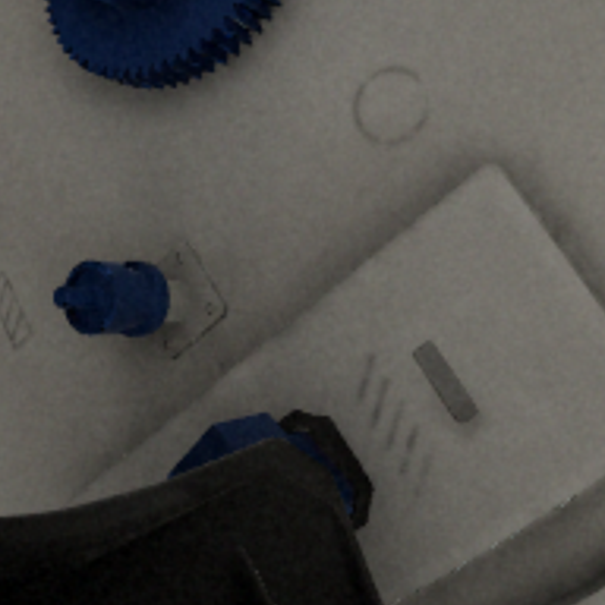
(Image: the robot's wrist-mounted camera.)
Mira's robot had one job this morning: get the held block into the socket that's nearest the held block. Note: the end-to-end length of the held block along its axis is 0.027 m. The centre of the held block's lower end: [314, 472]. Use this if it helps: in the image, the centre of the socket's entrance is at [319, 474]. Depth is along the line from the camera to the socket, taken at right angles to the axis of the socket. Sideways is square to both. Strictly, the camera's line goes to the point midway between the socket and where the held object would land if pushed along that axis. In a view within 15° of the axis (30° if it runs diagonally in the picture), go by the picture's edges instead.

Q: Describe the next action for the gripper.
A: It's lined up and straight, so guide it straight in.
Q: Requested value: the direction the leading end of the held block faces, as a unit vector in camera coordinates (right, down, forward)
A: [0.42, 0.01, 0.91]
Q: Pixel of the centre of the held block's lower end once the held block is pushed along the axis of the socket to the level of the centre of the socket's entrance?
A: [317, 471]
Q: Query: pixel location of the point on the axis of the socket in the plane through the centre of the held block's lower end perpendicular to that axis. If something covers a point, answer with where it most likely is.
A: [315, 476]
